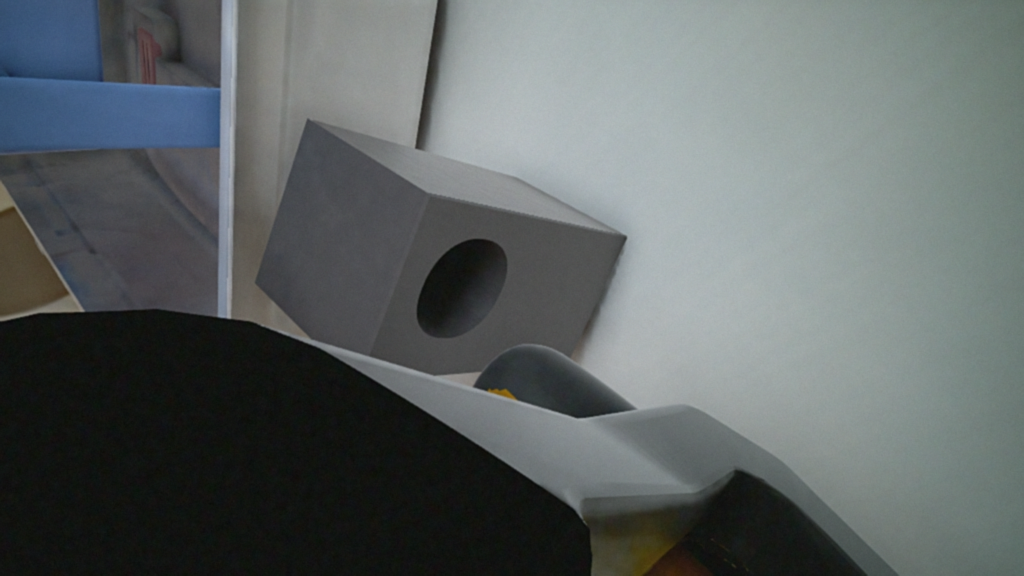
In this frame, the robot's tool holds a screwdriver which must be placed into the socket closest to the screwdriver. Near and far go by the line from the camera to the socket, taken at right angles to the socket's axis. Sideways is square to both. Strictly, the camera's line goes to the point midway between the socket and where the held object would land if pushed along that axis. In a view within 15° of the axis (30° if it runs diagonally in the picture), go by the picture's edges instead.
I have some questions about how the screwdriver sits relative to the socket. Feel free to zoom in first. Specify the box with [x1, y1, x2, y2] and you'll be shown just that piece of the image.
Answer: [250, 100, 660, 510]
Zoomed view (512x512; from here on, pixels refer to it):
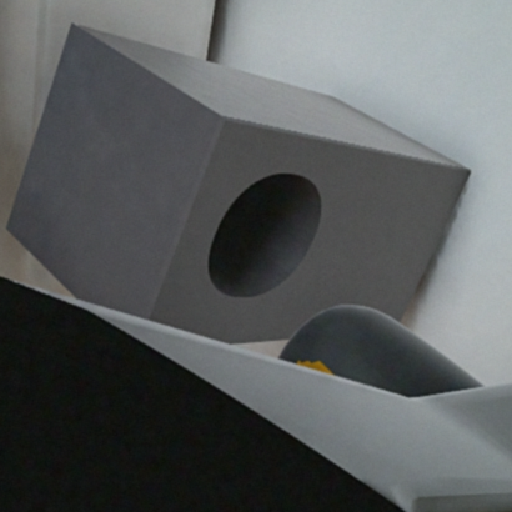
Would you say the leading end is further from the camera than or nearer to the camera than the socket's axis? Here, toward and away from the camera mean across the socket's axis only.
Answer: Nearer
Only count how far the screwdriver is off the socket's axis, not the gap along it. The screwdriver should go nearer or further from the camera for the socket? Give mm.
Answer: Further, 10.8 mm.
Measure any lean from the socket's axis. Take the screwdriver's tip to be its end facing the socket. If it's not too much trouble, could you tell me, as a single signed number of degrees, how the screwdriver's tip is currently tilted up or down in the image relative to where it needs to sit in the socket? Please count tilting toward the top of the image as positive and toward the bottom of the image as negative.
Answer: +4°
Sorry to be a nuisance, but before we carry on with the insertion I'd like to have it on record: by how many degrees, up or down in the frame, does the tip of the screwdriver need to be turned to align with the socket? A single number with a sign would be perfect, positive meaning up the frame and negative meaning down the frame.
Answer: -4°
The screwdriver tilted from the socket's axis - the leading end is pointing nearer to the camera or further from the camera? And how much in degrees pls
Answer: Nearer, 7 degrees
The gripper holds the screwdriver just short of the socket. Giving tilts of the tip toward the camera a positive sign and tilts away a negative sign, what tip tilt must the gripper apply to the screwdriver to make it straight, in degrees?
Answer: -7°
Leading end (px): (306, 342)
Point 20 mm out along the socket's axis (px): (376, 315)
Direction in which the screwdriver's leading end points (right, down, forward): [-0.68, -0.56, 0.47]
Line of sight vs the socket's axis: 52 degrees
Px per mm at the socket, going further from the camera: 4.7
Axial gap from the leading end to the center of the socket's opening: 21.0 mm
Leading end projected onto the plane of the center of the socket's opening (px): (189, 248)
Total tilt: 8 degrees
